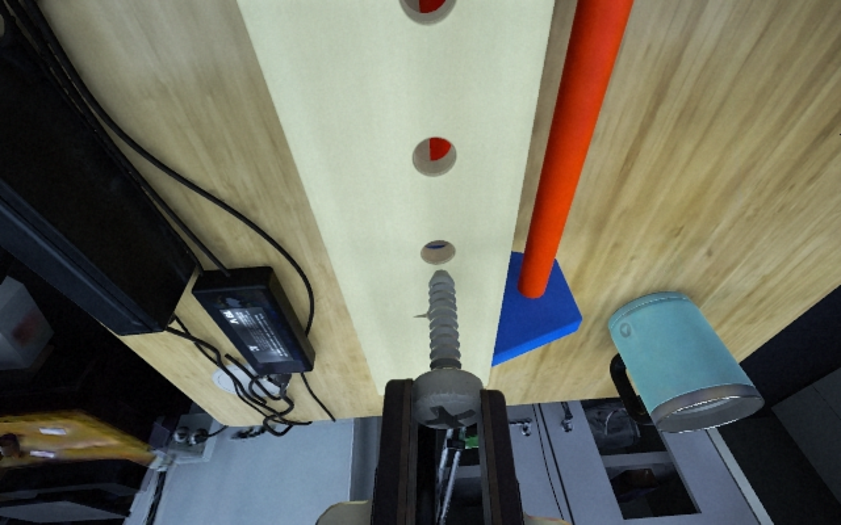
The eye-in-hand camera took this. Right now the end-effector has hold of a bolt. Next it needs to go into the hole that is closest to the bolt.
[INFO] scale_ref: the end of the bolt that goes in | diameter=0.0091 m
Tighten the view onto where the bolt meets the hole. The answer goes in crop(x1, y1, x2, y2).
crop(360, 190, 530, 360)
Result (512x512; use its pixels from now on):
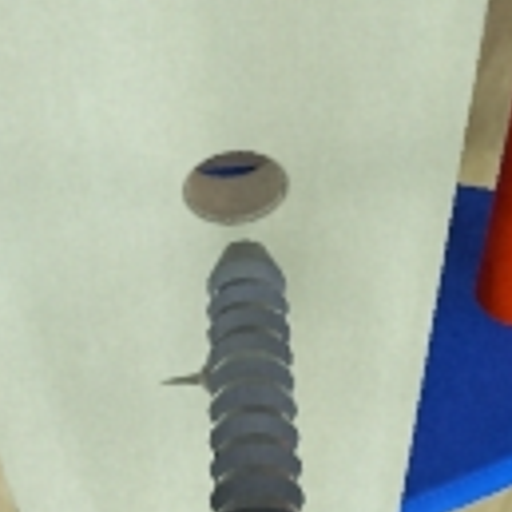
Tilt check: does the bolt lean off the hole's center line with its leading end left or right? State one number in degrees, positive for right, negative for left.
3.6
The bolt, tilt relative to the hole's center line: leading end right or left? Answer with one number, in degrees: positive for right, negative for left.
3.6
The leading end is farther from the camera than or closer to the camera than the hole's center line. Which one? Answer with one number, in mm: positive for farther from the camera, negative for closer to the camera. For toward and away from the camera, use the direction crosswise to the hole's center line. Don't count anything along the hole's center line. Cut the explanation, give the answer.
-0.3
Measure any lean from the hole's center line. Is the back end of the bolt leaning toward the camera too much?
Yes
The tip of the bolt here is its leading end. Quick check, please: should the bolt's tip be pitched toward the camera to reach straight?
Yes
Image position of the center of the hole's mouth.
(235, 189)
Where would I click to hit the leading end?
(245, 256)
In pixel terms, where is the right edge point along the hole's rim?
(284, 182)
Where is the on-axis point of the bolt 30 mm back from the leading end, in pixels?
(256, 480)
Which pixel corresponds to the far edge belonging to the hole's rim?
(240, 222)
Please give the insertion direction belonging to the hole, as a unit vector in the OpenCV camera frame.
[-0.06, -0.73, 0.68]
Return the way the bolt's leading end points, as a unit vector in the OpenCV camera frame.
[0.00, -0.70, 0.71]
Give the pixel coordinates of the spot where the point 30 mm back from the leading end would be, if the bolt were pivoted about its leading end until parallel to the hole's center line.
(276, 485)
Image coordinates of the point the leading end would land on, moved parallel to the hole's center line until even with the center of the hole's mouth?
(235, 187)
